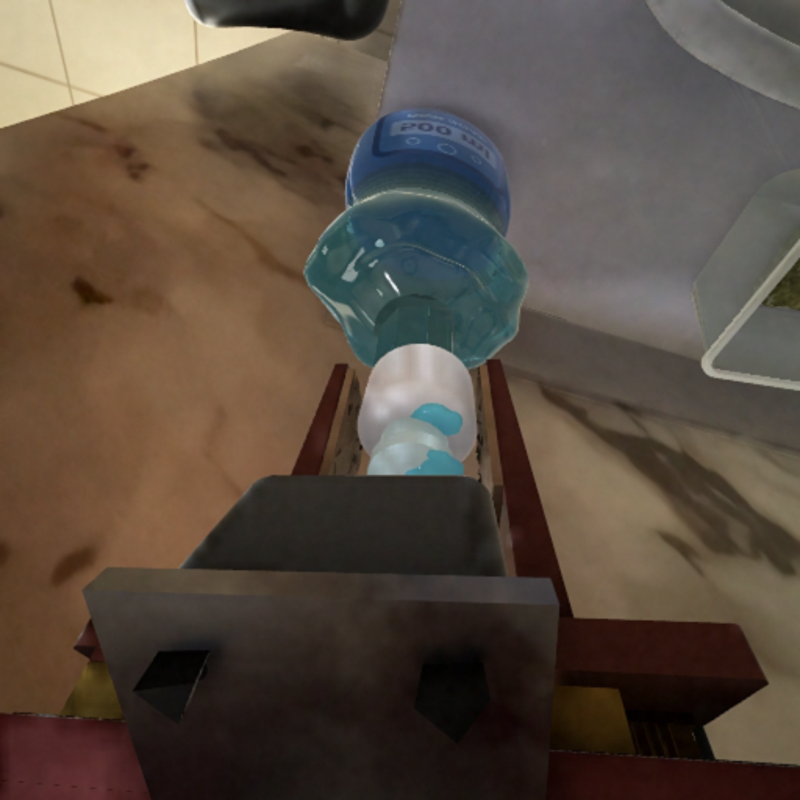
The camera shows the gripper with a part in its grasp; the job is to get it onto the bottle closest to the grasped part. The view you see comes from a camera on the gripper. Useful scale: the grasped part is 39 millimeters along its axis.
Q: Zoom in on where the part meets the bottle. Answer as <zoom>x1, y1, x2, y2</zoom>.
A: <zoom>320, 280, 560, 520</zoom>
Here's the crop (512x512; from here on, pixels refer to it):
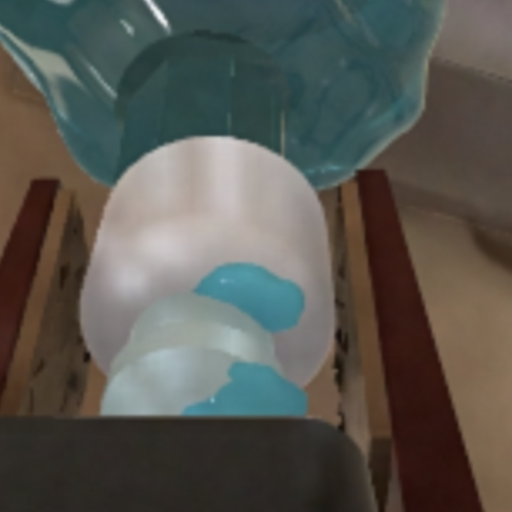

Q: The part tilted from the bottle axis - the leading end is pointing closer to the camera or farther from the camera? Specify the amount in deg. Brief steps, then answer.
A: If it were straight, the part would be seen about 44° from end-on
It's seen about 30° from end-on
Its tail end leans 44 - 30 = 14° closer to the camera, so its leading end points farther from the camera
So: 14° farther
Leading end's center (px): (213, 239)
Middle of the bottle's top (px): (200, 203)
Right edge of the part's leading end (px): (325, 248)
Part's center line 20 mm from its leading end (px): (206, 322)
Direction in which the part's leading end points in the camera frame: [0.08, -0.51, 0.86]
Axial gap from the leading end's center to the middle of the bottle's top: 7.5 mm
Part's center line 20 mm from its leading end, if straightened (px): (205, 351)
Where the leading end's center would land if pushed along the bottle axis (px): (215, 203)
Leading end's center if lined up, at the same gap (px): (197, 239)
